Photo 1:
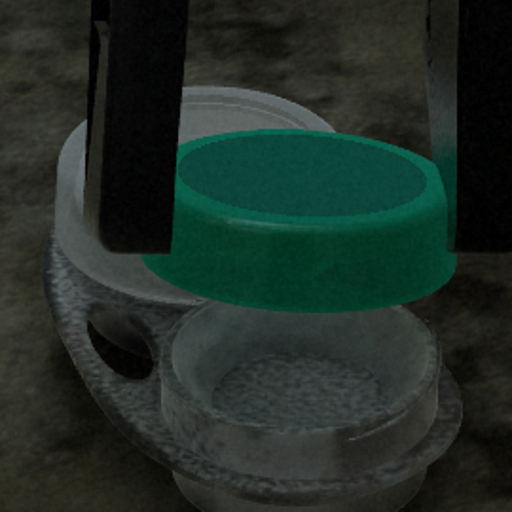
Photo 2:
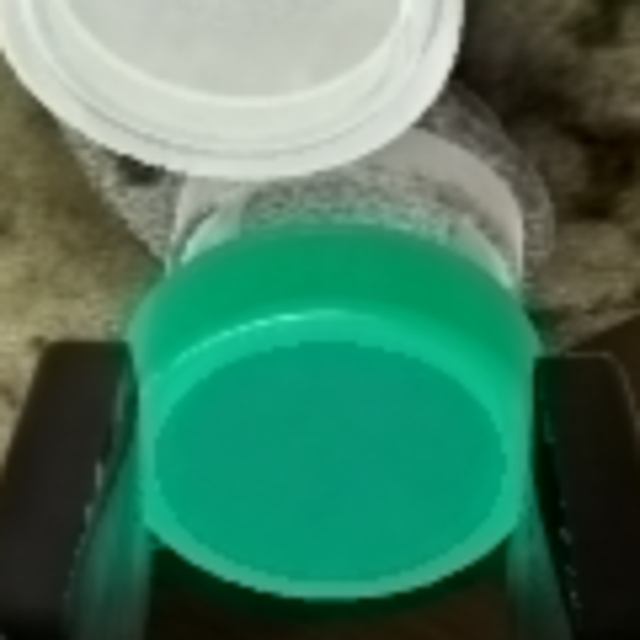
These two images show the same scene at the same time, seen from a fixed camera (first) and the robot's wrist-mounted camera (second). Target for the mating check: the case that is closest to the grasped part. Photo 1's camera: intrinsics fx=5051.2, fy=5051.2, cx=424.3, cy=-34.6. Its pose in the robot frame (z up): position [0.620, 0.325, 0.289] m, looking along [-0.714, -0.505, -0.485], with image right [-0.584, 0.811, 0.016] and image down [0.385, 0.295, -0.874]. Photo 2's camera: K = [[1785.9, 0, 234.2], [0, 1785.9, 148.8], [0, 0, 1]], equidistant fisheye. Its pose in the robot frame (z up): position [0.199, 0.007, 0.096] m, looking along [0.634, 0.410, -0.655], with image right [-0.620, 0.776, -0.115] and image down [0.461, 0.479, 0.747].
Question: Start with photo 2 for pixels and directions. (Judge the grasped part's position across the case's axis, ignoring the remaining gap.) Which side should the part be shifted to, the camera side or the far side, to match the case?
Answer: The far side, 1.7 mm.
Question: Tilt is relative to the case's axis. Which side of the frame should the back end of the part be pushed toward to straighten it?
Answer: Left
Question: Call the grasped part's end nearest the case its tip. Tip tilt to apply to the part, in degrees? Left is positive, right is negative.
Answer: -3°
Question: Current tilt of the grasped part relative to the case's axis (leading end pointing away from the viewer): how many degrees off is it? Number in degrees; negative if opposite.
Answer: +12
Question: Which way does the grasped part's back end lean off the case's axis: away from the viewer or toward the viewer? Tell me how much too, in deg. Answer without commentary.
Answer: 12° toward
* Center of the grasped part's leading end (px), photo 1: (297, 257)
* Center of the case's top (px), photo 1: (299, 353)
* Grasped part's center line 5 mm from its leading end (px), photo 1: (300, 209)
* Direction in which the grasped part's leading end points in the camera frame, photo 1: [-0.06, 0.96, 0.29]
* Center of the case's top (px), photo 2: (343, 290)
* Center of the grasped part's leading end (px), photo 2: (331, 385)
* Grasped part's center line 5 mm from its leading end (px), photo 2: (330, 433)
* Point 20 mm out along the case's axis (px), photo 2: (321, 515)
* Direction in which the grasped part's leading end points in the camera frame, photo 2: [0.06, -0.59, 0.80]
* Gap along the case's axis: 10.0 mm
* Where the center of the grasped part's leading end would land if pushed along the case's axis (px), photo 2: (342, 276)
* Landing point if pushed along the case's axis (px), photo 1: (296, 343)
